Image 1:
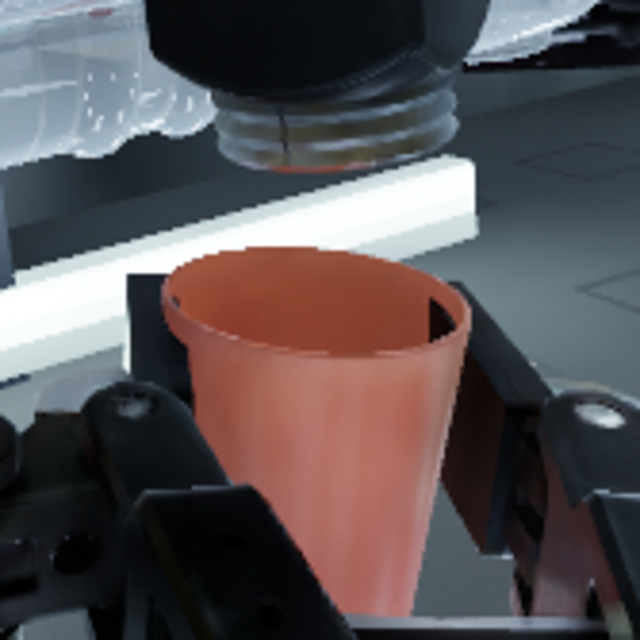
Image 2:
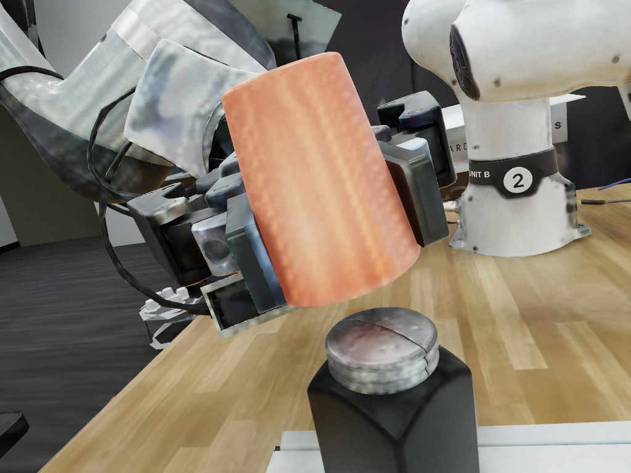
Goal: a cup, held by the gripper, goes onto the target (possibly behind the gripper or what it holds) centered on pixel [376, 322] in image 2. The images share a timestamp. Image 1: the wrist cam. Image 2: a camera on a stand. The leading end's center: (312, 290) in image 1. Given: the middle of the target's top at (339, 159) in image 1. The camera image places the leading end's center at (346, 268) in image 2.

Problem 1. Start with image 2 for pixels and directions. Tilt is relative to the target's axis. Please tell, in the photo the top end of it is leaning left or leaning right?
left
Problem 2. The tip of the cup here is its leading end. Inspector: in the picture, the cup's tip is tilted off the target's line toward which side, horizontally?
Right
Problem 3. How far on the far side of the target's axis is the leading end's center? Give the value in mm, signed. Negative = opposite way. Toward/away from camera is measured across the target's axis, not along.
1
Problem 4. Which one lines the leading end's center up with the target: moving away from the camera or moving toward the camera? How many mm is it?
toward, 1 mm
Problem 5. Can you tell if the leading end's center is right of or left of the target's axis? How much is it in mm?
left, 6 mm
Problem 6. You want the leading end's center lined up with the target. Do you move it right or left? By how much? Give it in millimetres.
right, 6 mm
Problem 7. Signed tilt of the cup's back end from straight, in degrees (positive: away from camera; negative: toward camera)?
-2°
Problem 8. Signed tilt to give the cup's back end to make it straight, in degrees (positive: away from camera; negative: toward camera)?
+2°
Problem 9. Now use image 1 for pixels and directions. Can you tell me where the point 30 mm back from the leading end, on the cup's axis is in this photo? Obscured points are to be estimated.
(302, 493)
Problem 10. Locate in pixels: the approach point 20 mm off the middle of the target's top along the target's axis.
(351, 301)
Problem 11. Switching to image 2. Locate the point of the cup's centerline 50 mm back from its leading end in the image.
(282, 82)
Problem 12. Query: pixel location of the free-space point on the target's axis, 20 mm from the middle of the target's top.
(365, 254)
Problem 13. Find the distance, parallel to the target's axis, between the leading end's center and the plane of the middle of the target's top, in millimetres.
17 mm
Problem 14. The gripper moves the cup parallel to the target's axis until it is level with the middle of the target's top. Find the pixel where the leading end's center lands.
(356, 324)
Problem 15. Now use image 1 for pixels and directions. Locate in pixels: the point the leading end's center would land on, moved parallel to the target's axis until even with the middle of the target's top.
(301, 168)
